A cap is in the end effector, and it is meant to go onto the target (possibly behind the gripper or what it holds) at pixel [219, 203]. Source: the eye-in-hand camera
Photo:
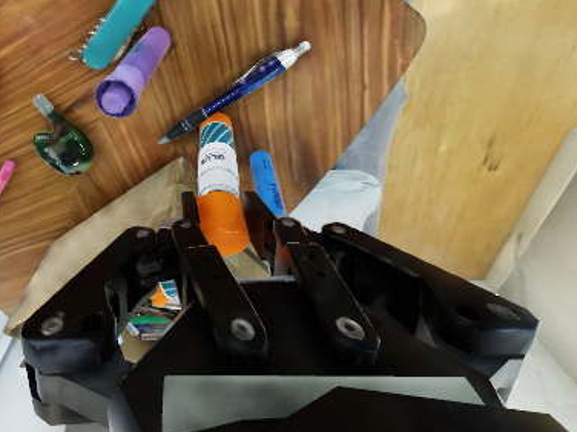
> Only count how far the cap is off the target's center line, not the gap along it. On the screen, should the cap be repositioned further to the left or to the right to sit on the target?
It should be repositioned further to the right.
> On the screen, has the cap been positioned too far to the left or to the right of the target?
It has been positioned too far to the left.
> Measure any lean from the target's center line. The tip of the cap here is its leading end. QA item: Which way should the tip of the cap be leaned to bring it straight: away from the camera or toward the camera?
The tip should be leaned 9.7° away from the camera.
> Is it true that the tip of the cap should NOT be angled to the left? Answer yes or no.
yes
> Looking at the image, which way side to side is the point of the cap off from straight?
Left
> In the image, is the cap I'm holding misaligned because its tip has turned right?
No
